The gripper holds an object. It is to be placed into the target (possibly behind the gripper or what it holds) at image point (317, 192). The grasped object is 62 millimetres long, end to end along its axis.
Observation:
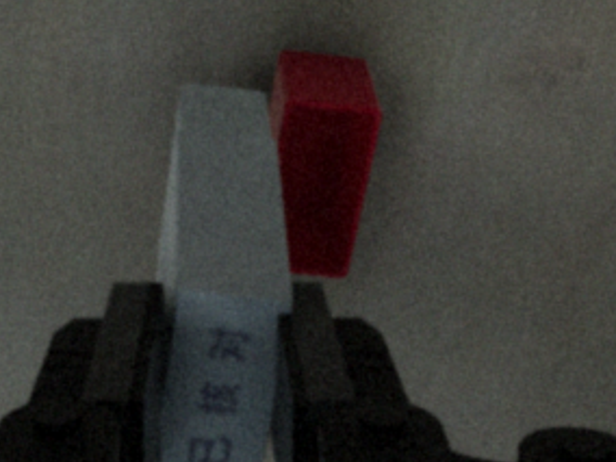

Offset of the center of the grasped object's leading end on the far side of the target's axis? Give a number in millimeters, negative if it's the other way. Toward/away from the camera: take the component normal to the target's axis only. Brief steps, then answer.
Leading end at (210, 173), target at (317, 192)
Gap along the axis ≈ 3.0 mm
Pushed straight in, it lands at (210, 165)
Its miss has a component of 35.7 px to the near side
Scale that way ≈ 4.7 px/mm
Offset = 35.7 / 4.7 = 7.6 mm
Answer: -7.6
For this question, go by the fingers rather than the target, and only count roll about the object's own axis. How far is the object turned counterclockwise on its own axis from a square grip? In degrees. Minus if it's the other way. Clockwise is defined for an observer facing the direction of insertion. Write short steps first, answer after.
Across its leading end, its midline runs from (169, 168) to (251, 178)
Square in the fingers, that would run from (169, 173) to (252, 173)
So it's rolled about 8° clockwise
Answer: -8
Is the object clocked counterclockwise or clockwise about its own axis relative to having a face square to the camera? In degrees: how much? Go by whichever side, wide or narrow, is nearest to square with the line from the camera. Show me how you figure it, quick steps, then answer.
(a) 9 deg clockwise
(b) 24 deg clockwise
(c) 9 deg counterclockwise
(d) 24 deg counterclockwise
Across its leading end, its midline runs from (169, 168) to (251, 178)
Square to the camera, that would run from (169, 174) to (252, 172)
So it's rolled about 9° clockwise
Answer: a
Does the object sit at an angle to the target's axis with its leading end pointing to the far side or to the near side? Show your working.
Leading end at (210, 173)
50 mm back along its center line: (215, 346)
If it were straight, that would be at (211, 358)
The difference has a component of 11.4 px to the near side
At about 5.76 px/mm, that's 11.4 / 5.76 = 2.0 mm
Its back end leans asin(2.0 / 50) = 2° that way, so its leading end points to the far side
Answer: Far side
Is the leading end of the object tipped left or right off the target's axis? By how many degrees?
1 deg left
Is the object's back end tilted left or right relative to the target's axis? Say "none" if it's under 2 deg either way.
none
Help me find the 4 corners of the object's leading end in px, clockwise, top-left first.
(181, 81), (266, 91), (238, 259), (158, 250)
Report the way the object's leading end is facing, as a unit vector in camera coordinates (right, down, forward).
[0.01, -0.37, 0.93]
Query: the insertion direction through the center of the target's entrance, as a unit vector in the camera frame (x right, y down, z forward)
[0.02, -0.40, 0.91]
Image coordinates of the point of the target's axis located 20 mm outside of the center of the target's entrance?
(328, 255)
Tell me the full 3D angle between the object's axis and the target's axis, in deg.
2
